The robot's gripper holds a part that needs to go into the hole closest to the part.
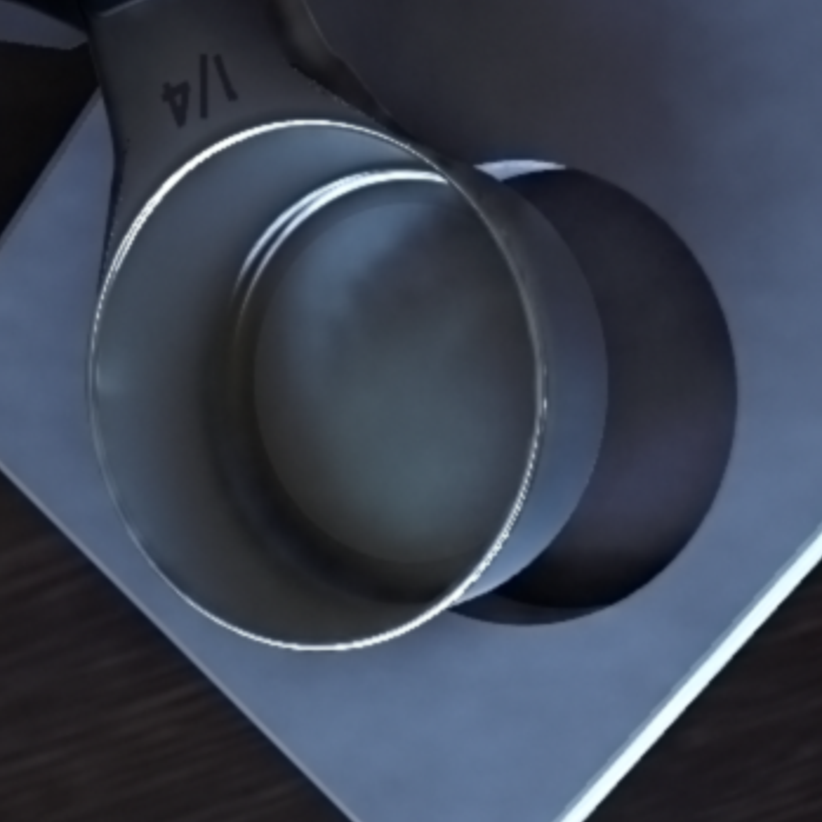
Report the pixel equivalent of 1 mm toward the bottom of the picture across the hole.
8.1
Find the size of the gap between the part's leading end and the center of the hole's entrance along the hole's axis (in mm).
10.3
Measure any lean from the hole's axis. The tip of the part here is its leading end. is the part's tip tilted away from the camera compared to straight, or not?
no
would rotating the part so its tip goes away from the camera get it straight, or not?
yes
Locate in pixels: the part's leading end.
[408, 385]
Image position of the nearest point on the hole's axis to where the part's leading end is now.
[483, 401]
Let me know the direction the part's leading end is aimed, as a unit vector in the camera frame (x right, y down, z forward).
[0.45, -0.15, 0.88]
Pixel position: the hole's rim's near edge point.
[736, 376]
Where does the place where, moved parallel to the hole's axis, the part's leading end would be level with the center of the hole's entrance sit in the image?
[440, 382]
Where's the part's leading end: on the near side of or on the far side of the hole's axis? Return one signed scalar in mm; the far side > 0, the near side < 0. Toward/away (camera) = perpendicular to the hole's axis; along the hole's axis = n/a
9.7
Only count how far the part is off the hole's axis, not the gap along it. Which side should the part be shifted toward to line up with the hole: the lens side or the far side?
the lens side
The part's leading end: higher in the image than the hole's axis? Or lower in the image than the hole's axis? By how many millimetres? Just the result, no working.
2.8 mm higher
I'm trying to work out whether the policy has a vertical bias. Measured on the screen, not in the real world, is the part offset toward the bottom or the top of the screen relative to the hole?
Top
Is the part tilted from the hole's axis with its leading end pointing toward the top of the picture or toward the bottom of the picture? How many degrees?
2° down
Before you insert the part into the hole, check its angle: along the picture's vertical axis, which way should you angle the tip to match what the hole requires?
Up
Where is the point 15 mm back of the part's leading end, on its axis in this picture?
[347, 386]
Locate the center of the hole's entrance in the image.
[513, 397]
